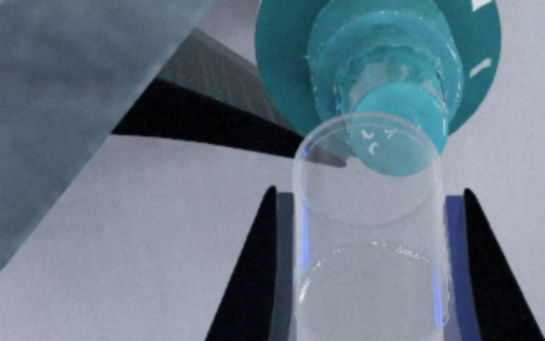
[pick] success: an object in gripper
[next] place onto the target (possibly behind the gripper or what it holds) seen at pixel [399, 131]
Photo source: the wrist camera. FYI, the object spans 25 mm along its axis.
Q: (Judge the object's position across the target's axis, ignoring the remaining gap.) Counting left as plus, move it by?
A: -5.4 mm

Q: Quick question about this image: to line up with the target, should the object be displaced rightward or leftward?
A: It should be displaced rightward.

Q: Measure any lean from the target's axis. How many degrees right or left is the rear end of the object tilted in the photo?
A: 3° left.

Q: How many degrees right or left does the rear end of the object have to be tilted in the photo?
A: 3° right.

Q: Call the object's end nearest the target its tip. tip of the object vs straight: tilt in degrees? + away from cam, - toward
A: -16°

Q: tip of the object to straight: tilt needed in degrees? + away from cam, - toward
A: +16°

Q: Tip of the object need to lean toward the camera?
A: No

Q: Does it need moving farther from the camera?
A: No.
